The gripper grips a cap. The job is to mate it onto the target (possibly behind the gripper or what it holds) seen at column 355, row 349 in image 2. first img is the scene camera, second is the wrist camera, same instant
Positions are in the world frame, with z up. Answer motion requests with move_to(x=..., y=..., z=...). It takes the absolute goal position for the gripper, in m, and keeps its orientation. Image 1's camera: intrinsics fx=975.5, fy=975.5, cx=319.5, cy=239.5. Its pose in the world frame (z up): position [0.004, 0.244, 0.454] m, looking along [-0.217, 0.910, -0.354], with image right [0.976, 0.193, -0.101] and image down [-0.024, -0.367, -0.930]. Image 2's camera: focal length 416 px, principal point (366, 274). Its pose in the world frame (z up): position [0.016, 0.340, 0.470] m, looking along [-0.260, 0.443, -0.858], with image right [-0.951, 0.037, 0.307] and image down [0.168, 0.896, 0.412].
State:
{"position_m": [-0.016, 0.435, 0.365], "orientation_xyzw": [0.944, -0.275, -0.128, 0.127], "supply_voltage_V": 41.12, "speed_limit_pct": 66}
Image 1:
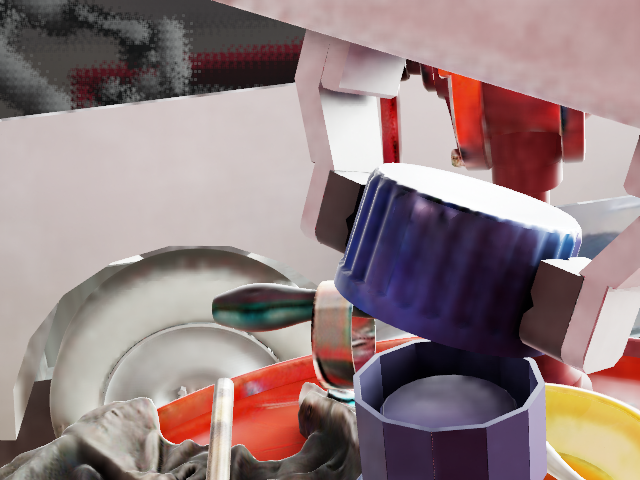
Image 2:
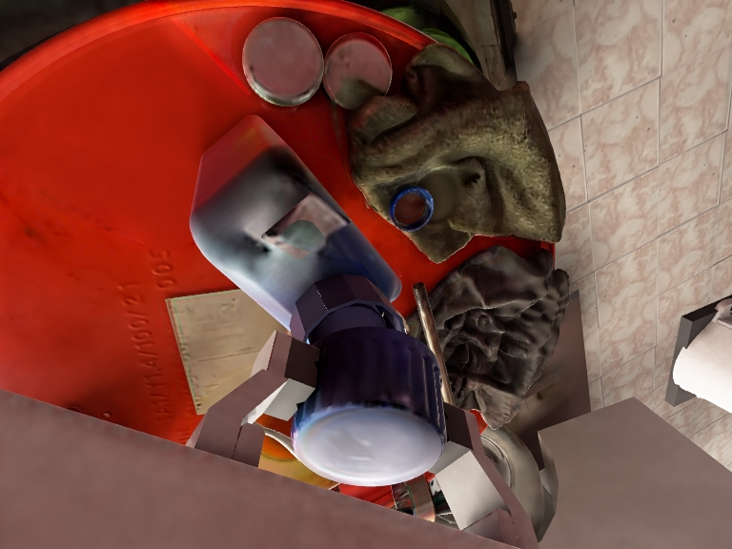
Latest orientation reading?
[0.944, -0.275, -0.128, 0.127]

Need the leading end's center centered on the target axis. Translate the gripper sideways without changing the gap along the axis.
move_to(x=-0.016, y=0.435, z=0.365)

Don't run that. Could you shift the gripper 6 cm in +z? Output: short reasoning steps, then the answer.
Now at [-0.016, 0.435, 0.365]
Move by [0.000, 0.000, 0.060]
x: -0.016 + 0.000 = -0.016
y: 0.435 + 0.000 = 0.435
z: 0.365 + 0.060 = 0.425
Answer: move_to(x=-0.016, y=0.435, z=0.425)
